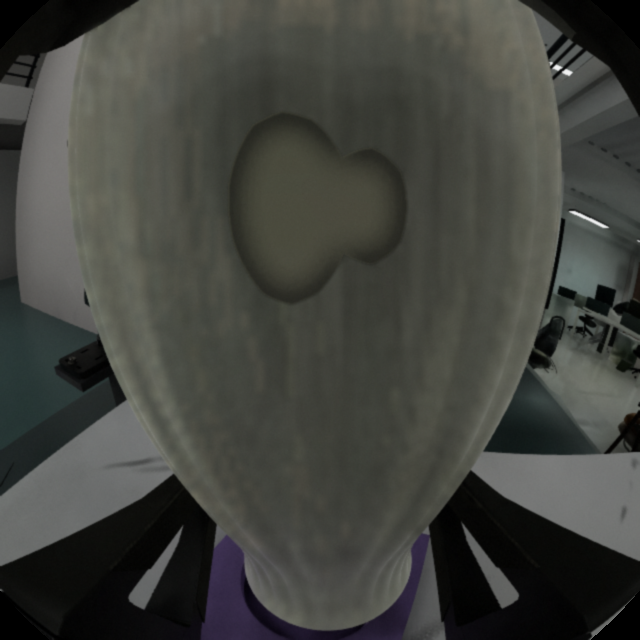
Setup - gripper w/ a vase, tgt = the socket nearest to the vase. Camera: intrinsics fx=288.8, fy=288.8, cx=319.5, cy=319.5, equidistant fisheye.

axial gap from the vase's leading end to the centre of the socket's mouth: 34.8 mm
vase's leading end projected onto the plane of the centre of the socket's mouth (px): (320, 578)

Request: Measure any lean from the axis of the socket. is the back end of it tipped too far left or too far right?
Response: left
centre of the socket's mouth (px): (313, 579)
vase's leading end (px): (327, 556)

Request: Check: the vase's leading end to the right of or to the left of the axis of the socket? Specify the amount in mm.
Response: 3.7 mm right
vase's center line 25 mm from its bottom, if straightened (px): (334, 534)
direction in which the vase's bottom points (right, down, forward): [0.03, 0.95, 0.32]
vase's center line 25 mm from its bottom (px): (327, 533)

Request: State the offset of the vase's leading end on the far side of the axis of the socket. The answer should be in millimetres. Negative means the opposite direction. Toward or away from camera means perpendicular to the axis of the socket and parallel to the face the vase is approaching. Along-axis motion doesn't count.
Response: 1.3
